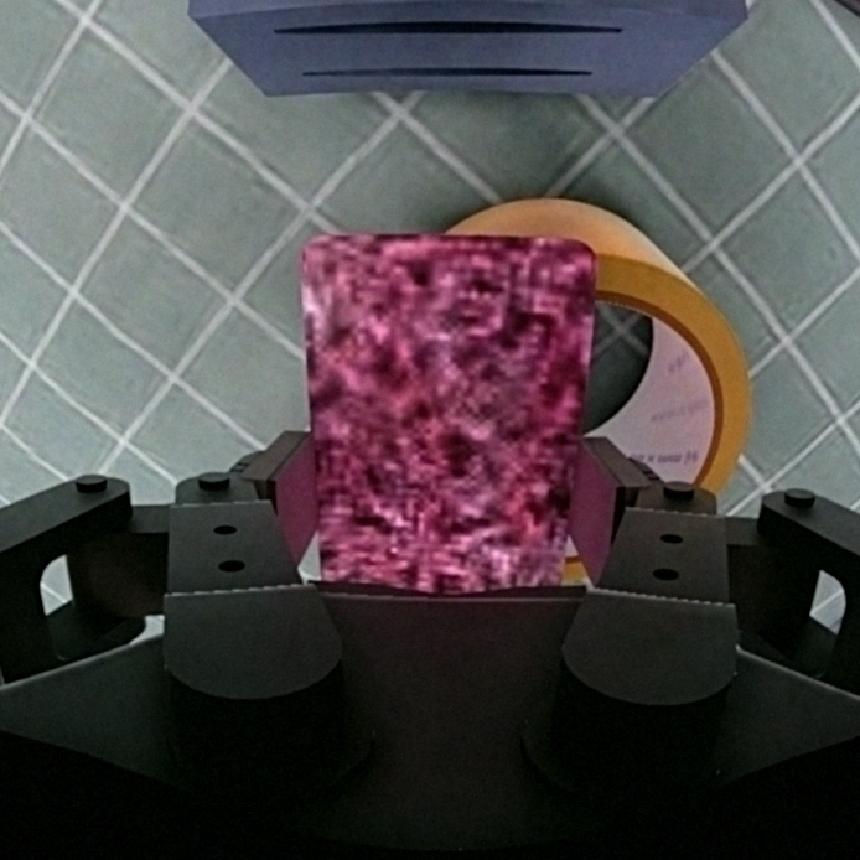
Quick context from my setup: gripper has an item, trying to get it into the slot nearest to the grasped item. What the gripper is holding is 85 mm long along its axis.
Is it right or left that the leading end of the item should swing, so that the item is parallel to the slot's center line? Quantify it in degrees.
Left, 1°

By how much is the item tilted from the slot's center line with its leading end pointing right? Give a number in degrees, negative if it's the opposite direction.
+1

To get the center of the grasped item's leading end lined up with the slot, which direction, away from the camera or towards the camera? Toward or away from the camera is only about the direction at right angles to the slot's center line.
Away

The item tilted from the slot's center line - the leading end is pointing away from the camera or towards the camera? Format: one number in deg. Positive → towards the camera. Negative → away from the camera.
+13

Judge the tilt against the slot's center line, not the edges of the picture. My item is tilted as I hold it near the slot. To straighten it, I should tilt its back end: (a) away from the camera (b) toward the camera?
b
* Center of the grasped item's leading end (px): (449, 235)
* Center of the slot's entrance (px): (447, 72)
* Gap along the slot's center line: 32 mm
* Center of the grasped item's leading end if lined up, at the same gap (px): (449, 236)
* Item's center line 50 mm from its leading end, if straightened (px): (448, 499)
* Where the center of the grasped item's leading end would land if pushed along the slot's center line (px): (448, 67)
